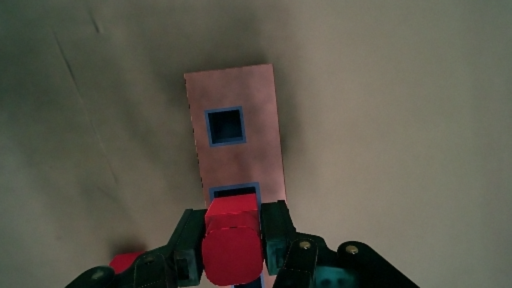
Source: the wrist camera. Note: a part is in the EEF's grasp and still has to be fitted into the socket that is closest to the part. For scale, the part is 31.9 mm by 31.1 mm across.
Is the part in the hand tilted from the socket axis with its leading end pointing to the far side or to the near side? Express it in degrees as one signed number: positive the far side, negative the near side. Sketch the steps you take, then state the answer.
If it were straight, the part would be seen about 27° from end-on
It's seen about 19° from end-on
Its rear end leans 27 - 19 = 8° to the near side, so its leading end points to the far side
Final answer: 8

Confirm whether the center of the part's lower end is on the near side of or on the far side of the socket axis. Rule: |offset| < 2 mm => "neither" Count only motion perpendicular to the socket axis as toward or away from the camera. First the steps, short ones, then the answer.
Leading end at (237,217), socket at (237,208)
Gap along the axis ≈ 13.1 mm
Pushed straight in, it lands at (238,209)
Its miss has a component of 0.4 px to the far side
Scale that way ≈ 1.2 px/mm
Offset = 0.4 / 1.2 = 0.3 mm
Final answer: neither

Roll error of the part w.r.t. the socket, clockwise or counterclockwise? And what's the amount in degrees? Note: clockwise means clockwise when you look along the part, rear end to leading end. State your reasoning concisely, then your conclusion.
Across its leading end, its midline runs from (216,219) to (258,214)
Matched to the socket, that would run from (216,219) to (258,214)
So it's rolled about 0°
Final answer: 0°
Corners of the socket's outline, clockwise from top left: (213,191), (255,186), (259,225), (219,230)
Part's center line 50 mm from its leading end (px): (233,248)
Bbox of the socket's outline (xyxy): [213, 186, 259, 230]
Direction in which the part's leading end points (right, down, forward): [-0.03, -0.04, 1.00]
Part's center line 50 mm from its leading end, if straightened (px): (234,261)
